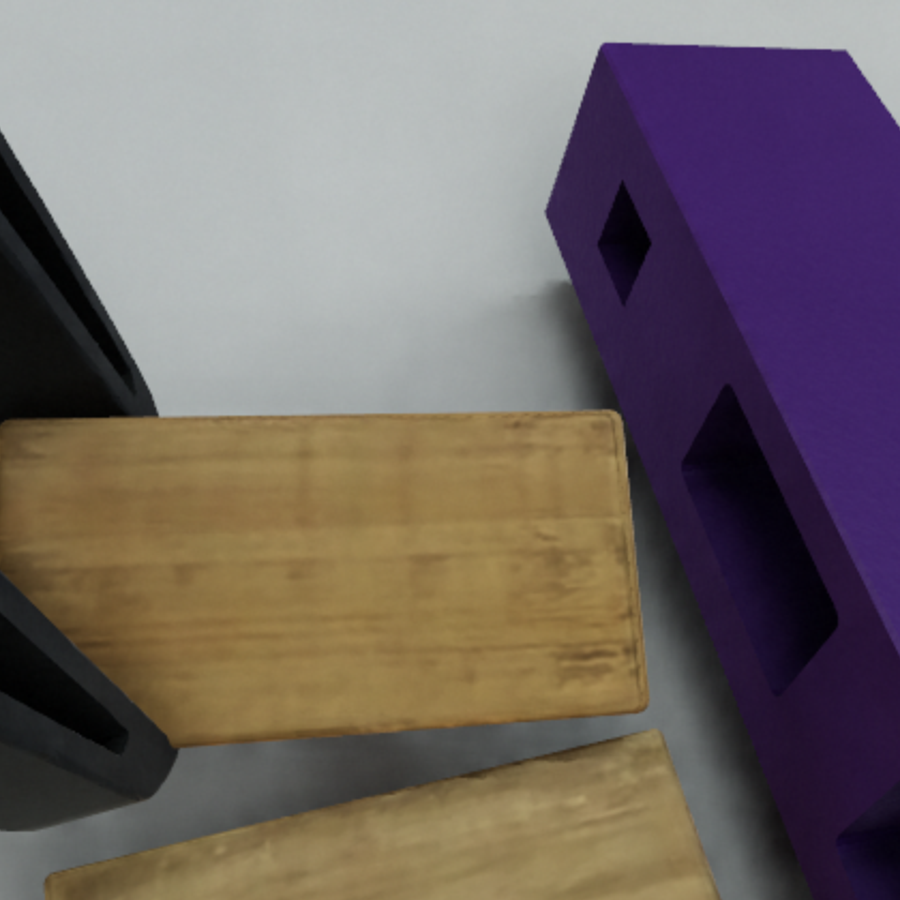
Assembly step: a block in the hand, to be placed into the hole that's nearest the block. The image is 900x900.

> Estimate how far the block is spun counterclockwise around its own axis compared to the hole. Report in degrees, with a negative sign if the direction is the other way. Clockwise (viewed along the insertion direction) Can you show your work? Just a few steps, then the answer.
Across its leading end, its midline runs from (599, 424) to (626, 713)
Matched to the hole, that would run from (582, 449) to (648, 698)
So it's rolled about 25° clockwise
So: -25
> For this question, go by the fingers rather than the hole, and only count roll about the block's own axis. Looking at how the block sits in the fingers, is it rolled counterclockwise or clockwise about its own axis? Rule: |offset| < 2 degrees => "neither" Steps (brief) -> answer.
Across its leading end, its midline runs from (599, 424) to (626, 713)
Square in the fingers, that would run from (582, 448) to (647, 699)
So it's rolled about 25° clockwise
So: clockwise
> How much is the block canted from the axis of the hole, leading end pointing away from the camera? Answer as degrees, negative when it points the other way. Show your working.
If it were straight, the block would be seen about 67° from end-on
It's seen about 70° from end-on
Its rear end leans 70 - 67 = 3° farther from the camera, so its leading end points closer to the camera
So: -3
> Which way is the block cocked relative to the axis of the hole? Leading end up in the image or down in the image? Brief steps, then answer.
Leading end at (612, 564)
50 mm back along its center line: (108, 586)
If it were straight, that would be at (108, 616)
The difference has a component of 30.1 px up in the image
At about 10.97 px/mm, that's 30.1 / 10.97 = 2.7 mm
Its rear end leans asin(2.7 / 50) = 3° that way, so its leading end points down in the image
So: down
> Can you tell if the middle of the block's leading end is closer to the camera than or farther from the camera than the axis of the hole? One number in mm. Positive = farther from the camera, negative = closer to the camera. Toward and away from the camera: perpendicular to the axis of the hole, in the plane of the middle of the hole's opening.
-0.6
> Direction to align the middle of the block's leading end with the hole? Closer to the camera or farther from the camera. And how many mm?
farther, 0.6 mm
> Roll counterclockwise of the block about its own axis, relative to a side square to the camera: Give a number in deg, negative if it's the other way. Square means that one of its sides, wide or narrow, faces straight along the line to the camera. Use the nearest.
+5
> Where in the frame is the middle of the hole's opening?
(751, 536)
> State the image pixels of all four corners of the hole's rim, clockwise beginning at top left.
(727, 378), (842, 623), (775, 701), (678, 467)
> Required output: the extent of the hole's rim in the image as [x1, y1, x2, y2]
[678, 378, 842, 701]
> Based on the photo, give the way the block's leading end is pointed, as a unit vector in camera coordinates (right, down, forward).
[0.97, 0.00, 0.22]
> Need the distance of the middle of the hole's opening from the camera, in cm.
13.8 cm
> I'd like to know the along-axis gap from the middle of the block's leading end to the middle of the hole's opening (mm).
16.7 mm
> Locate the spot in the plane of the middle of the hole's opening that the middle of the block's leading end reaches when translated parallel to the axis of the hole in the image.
(756, 550)
